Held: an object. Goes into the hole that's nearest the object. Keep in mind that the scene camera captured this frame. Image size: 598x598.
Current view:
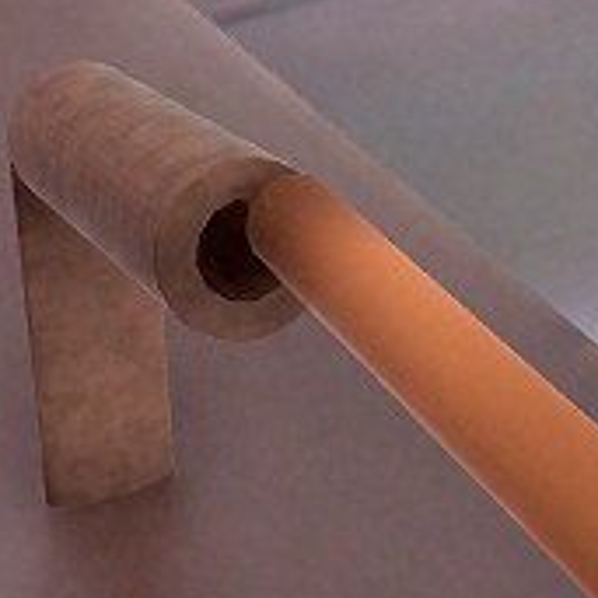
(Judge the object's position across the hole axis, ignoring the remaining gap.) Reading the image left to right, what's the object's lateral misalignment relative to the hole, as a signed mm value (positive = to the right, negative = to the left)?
+2.5 mm

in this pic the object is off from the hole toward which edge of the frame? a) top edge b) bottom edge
a

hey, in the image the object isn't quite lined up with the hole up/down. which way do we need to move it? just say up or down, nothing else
down

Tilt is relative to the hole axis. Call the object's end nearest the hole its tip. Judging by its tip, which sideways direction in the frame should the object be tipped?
Right

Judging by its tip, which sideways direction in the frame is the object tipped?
Left

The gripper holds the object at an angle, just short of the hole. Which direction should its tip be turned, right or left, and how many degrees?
Right, 3 degrees

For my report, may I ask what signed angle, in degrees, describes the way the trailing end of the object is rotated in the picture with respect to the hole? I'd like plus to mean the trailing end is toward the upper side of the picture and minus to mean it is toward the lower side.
-10°

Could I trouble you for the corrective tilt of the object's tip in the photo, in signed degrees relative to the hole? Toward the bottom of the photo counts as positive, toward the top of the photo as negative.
+10°

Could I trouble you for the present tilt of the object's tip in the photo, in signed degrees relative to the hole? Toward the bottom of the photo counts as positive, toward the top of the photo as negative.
-10°
